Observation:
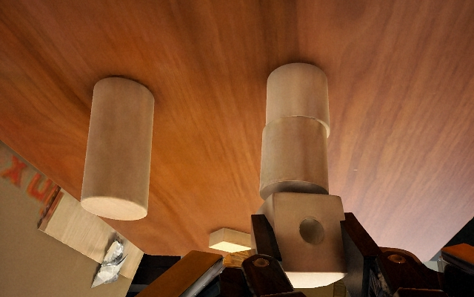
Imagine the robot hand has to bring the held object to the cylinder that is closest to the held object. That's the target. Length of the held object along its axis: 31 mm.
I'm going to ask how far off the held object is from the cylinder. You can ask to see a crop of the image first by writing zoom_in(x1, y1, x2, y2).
zoom_in(220, 137, 380, 297)
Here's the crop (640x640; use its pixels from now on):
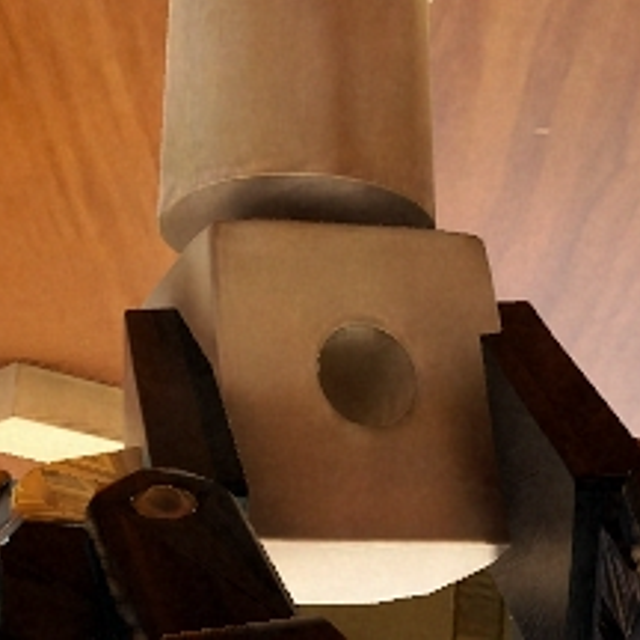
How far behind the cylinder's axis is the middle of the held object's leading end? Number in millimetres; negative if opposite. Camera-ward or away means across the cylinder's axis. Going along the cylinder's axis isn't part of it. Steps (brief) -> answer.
Leading end at [298, 274], cylinder at [295, 233]
Gap along the axis ≈ 3.4 mm
Pushed straight on, it lands at [298, 244]
Its miss has a component of 11.0 px away from the viewer
Scale that way ≈ 3.68 px/mm
Offset = 11.0 / 3.68 = 3.0 mm
=> 3.0
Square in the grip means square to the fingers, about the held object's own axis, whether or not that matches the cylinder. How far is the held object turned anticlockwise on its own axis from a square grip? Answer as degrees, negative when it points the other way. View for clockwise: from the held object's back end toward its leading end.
-12
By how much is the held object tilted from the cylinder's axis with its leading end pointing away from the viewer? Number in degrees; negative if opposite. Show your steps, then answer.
Leading end at [298, 274]
30 mm back along its center line: [328, 572]
If it were straight, that would be at [299, 572]
The difference has a component of 0.9 px away from the viewer
At about 2.2 px/mm, that's 0.9 / 2.2 = 0.4 mm
Its back end leans asin(0.4 / 30) = 1° that way, so its leading end points toward the viewer
=> -1
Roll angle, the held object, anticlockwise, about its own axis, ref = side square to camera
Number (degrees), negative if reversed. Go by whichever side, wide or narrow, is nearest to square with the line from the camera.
-22
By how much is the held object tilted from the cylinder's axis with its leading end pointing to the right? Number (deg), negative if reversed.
-5
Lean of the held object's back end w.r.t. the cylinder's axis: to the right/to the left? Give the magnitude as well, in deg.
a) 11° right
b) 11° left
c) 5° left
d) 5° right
d
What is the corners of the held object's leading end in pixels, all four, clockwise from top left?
[206, 212], [487, 230], [375, 327], [128, 314]
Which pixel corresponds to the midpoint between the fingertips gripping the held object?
[321, 392]
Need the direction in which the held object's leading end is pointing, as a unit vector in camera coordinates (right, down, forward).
[-0.03, -0.88, 0.48]
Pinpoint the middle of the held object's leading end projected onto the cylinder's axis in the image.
[295, 264]
